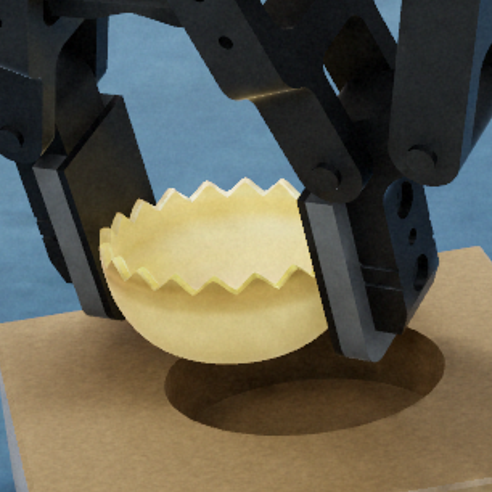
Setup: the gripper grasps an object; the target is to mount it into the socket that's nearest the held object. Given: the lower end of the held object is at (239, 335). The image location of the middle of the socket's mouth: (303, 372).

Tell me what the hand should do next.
Move the object 11 mm to the right and 12 mm toward the viewer. Then guide it straight in.
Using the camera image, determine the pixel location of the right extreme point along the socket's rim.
(444, 358)
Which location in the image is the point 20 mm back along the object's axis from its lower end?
(230, 233)
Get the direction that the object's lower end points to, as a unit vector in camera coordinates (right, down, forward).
[0.09, 0.91, 0.40]
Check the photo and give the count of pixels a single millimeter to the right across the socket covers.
5.7
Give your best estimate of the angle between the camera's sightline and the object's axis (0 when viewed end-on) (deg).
65 deg
